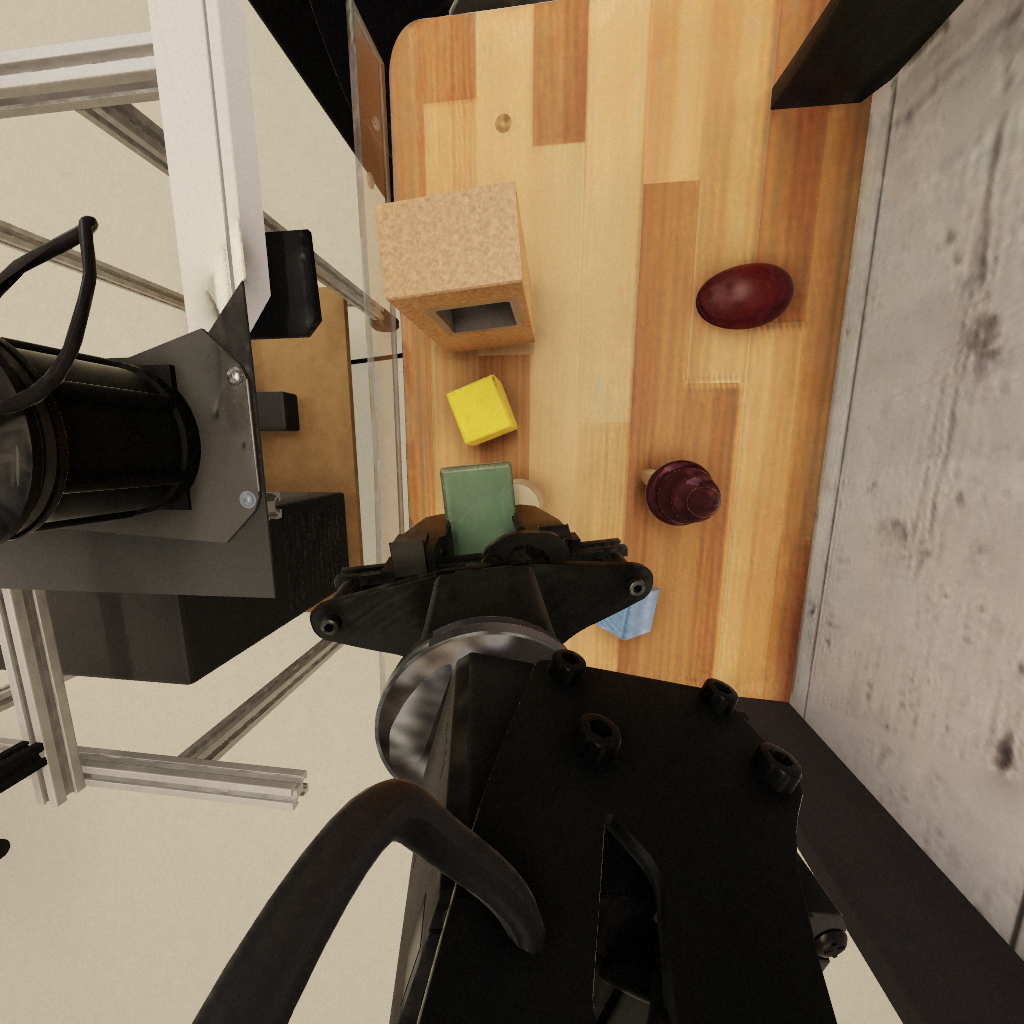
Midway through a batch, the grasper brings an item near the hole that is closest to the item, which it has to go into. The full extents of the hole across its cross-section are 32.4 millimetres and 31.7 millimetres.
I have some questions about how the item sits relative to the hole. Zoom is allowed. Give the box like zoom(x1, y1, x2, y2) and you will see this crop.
zoom(280, 210, 680, 610)
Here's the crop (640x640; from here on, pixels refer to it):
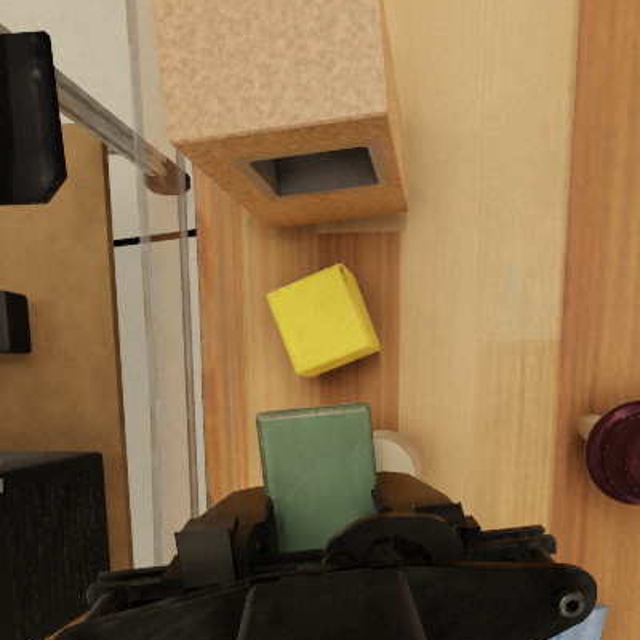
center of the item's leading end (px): (315, 406)
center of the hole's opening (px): (318, 173)
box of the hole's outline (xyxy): [247, 145, 379, 196]
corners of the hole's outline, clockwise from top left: (247, 162), (366, 145), (379, 184), (278, 196)
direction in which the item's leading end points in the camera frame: [-0.09, -0.99, -0.14]
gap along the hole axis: 0.066 m
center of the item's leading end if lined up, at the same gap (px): (339, 403)
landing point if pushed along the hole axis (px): (290, 152)
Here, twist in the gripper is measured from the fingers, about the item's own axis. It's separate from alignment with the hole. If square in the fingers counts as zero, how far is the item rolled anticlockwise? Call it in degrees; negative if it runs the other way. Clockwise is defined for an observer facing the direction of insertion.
2
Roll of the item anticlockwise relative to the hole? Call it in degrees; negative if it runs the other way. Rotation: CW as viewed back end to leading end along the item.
-9
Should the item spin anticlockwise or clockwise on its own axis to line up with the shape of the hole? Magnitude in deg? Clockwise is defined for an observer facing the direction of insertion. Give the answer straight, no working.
anticlockwise, 9°
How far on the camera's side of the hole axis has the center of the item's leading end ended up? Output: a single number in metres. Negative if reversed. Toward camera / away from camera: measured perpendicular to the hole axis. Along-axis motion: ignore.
0.017
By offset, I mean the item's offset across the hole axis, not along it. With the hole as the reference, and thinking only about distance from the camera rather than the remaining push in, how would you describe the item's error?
Closer to the camera than the target
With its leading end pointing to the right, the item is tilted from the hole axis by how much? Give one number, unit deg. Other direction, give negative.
0
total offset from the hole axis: 0.019 m
